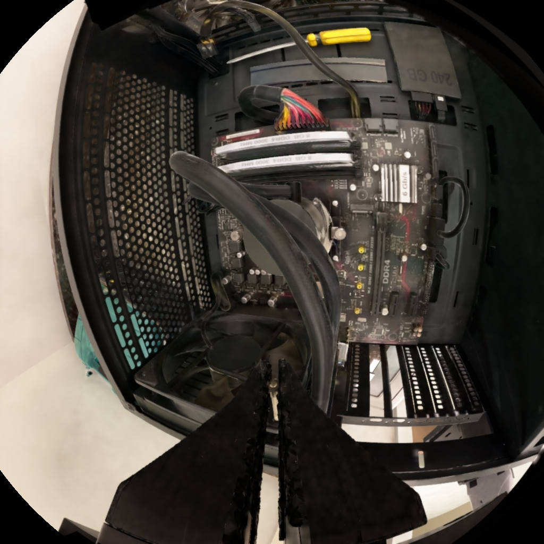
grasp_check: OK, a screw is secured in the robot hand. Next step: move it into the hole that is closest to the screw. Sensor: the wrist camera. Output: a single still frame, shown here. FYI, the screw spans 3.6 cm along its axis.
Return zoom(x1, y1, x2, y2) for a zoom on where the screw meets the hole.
zoom(240, 350, 340, 450)
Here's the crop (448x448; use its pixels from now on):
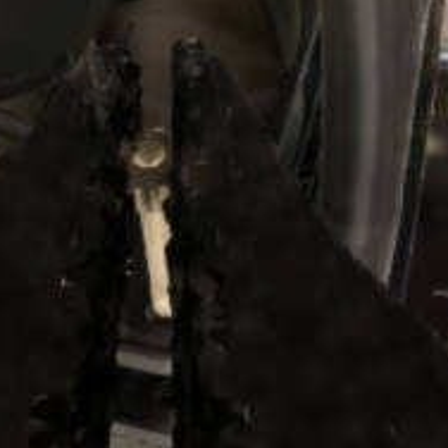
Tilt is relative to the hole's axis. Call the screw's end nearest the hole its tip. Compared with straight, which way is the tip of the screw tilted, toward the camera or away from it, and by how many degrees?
Away from the camera, 11°
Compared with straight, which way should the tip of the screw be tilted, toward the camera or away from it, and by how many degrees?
Toward the camera, 11°
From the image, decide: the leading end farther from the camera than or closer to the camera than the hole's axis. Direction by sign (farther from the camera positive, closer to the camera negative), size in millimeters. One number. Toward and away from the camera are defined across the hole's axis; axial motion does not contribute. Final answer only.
-0.5
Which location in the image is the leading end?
[167, 306]
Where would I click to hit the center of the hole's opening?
[164, 312]
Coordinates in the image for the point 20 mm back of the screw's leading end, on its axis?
[157, 230]
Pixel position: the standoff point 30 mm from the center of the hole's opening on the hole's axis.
[151, 153]
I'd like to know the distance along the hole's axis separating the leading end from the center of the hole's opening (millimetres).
2.0
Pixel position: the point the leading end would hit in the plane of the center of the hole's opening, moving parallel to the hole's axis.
[168, 315]
